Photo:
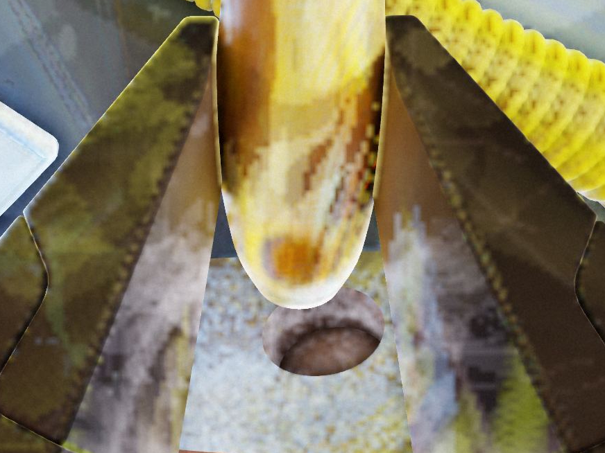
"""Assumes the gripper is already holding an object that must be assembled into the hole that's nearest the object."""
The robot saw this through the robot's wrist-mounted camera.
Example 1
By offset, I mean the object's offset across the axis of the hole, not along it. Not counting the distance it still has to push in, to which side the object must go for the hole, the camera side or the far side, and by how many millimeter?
To the far side, 4.9 mm.

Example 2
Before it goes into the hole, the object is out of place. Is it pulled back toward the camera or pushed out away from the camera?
Pulled back

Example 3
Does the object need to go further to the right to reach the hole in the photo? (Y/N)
Y

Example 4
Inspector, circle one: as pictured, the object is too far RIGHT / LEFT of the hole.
Left

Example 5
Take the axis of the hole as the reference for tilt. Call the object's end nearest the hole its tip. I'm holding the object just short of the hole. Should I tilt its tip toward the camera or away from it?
Toward the camera.

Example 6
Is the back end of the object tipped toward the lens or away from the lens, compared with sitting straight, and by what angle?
Toward the lens, 3°

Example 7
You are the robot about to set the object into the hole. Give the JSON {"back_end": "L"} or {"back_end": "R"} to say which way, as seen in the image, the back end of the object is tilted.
{"back_end": "R"}

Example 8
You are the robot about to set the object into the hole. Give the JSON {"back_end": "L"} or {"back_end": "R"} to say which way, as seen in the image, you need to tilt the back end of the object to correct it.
{"back_end": "L"}
